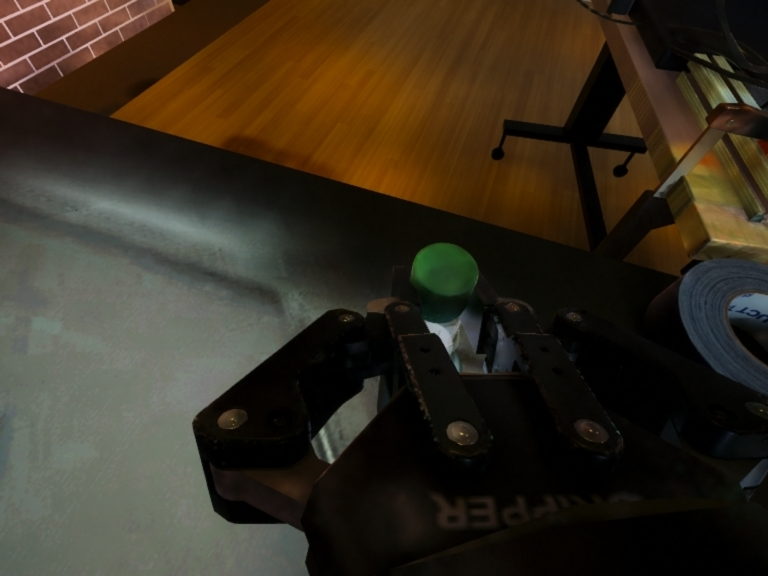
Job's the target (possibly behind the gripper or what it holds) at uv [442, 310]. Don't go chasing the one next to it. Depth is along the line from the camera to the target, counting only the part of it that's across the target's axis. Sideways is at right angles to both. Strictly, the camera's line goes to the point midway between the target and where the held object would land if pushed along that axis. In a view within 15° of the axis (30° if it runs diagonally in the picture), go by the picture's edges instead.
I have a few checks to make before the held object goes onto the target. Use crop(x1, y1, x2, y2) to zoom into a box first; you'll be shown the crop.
crop(390, 230, 490, 330)
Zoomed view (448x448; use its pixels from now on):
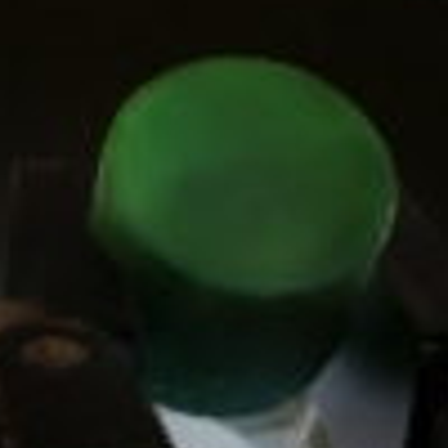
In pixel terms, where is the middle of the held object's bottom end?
(209, 304)
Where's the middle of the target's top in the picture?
(233, 361)
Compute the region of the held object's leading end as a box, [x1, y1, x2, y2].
[79, 196, 338, 420]
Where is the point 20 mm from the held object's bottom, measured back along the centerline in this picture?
(246, 185)
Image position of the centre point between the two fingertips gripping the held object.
(190, 254)
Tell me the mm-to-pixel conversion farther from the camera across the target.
8.5
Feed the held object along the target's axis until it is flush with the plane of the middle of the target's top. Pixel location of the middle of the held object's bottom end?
(194, 348)
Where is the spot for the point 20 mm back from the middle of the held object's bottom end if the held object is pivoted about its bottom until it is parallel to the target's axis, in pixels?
(248, 180)
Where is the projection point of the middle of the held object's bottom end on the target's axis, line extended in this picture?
(249, 317)
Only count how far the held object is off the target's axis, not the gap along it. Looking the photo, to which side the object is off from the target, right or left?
Left
